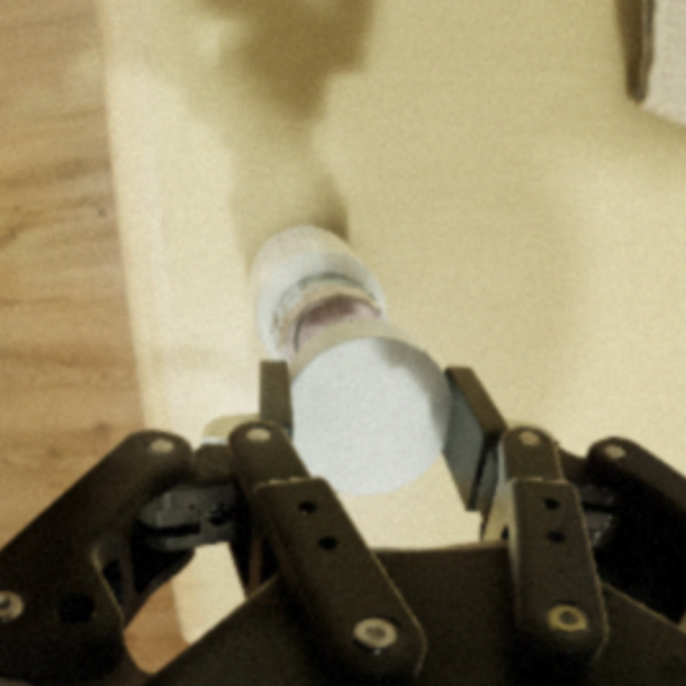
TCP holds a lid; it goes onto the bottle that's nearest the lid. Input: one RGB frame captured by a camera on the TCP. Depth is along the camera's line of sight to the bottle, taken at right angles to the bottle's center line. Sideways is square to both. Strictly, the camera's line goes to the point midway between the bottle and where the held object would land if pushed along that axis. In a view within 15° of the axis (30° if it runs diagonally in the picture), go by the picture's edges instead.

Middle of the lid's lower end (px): (361, 396)
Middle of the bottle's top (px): (339, 349)
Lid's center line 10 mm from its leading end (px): (366, 410)
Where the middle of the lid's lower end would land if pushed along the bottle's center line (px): (339, 350)
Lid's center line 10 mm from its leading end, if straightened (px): (369, 412)
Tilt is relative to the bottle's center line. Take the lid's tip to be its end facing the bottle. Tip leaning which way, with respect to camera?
Away from the camera.
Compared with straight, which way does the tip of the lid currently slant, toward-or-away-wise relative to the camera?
Away from the camera
